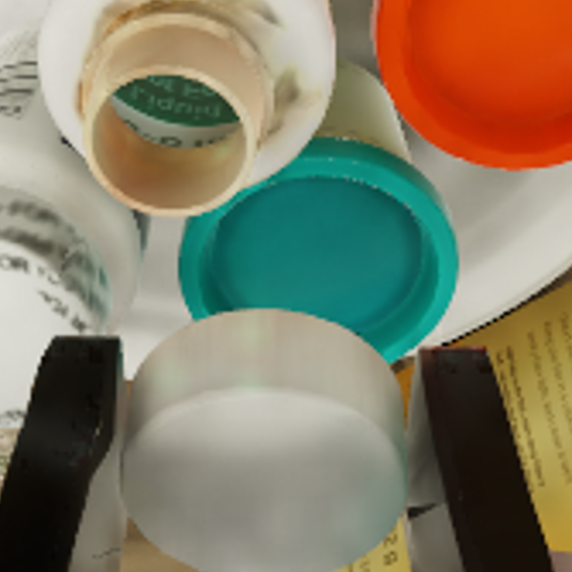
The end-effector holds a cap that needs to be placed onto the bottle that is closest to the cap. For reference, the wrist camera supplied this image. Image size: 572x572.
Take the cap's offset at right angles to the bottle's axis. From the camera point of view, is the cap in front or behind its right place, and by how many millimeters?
Behind, 8.8 mm
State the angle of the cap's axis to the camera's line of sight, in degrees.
43°
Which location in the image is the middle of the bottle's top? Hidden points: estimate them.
(168, 145)
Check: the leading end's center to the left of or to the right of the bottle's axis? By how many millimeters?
right, 14.1 mm
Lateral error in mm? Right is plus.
14.1 mm
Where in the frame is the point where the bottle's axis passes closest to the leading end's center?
(127, 330)
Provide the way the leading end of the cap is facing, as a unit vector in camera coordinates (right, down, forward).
[-0.02, -0.43, 0.90]
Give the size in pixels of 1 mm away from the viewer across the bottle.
7.1
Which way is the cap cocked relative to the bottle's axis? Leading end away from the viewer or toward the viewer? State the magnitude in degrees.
away, 1°
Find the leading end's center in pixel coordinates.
(265, 414)
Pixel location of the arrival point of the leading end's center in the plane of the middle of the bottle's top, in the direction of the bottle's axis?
(273, 219)
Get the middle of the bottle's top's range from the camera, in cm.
12.7 cm
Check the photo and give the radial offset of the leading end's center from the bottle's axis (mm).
16.6 mm
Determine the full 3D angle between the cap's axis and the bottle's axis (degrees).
1°
